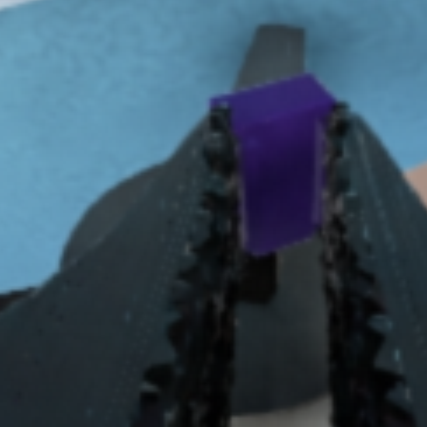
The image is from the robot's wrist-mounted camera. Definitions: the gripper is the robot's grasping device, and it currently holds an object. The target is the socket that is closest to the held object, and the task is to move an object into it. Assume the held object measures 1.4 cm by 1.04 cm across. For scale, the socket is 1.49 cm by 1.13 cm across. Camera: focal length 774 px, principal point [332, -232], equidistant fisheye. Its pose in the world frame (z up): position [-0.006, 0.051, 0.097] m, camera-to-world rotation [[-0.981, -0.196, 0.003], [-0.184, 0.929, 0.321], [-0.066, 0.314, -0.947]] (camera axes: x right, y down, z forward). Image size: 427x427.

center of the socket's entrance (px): [228, 269]
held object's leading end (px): [273, 233]
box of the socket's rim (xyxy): [170, 233, 284, 305]
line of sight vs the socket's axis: 35 deg
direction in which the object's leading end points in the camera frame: [-0.04, 0.97, 0.23]
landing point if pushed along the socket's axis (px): [274, 283]

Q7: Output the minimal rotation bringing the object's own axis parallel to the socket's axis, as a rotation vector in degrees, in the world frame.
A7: [-5, -1, 0]

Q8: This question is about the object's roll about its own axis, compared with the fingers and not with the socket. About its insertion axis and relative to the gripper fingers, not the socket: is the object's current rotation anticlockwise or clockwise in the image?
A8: anticlockwise

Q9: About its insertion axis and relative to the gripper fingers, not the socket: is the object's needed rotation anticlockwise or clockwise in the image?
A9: clockwise

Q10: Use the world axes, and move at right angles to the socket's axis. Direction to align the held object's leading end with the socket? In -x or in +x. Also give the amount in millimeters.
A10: 7 mm +x

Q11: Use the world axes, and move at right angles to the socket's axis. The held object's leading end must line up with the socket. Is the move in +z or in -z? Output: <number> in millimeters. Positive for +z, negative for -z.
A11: -2

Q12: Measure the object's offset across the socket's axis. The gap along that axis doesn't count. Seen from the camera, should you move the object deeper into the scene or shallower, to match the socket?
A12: Deeper

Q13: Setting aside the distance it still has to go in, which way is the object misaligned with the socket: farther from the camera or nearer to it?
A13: Nearer

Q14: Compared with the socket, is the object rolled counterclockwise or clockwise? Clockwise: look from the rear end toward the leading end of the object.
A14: counterclockwise

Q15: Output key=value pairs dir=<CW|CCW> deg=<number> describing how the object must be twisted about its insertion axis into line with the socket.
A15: dir=CW deg=33

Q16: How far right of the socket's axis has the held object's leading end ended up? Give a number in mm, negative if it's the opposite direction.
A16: 6

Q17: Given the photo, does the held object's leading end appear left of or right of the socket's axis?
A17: right

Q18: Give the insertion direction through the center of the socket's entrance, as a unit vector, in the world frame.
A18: [-0.15, 0.99, 0.00]

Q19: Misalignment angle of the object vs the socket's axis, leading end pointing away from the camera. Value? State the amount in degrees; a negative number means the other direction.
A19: -5

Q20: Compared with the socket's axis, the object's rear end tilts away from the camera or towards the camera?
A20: away
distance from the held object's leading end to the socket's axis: 7 mm
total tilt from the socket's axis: 5 deg
